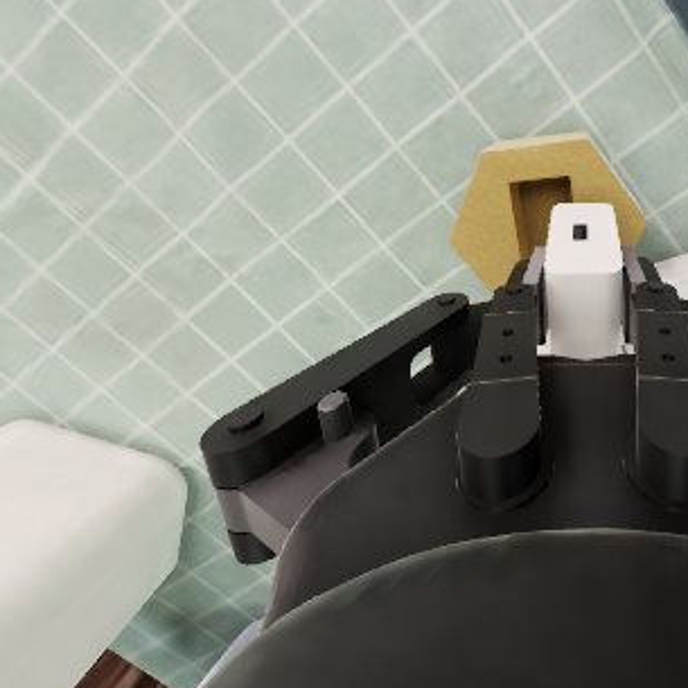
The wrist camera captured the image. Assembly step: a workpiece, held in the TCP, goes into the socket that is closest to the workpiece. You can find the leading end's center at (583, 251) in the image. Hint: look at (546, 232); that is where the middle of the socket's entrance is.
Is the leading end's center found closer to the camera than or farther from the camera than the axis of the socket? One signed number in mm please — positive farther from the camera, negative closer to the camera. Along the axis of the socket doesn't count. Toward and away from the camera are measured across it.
4.2

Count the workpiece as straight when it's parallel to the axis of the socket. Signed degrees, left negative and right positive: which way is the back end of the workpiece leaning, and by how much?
+2°

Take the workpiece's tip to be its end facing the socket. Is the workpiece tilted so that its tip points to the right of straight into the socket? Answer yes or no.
no

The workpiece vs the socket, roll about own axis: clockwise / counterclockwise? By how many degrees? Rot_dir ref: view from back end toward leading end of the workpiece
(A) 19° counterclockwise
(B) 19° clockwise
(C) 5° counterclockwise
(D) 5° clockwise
D

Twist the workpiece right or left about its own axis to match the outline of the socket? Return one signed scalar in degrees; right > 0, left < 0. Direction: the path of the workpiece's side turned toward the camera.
-5

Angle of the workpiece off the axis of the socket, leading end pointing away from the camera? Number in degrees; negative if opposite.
-11

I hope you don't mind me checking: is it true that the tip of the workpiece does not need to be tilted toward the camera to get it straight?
Yes

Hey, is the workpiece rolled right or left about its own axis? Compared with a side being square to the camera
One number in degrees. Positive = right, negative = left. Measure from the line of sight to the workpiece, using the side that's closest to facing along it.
0

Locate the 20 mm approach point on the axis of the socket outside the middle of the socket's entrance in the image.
(541, 248)

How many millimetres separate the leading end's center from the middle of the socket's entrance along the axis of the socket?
Hard to tell at this size: roughly 0 to 18 mm. A closer look would settle it.

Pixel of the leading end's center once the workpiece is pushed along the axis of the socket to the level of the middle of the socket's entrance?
(583, 245)

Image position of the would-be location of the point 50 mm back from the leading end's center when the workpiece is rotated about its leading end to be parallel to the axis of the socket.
(583, 308)
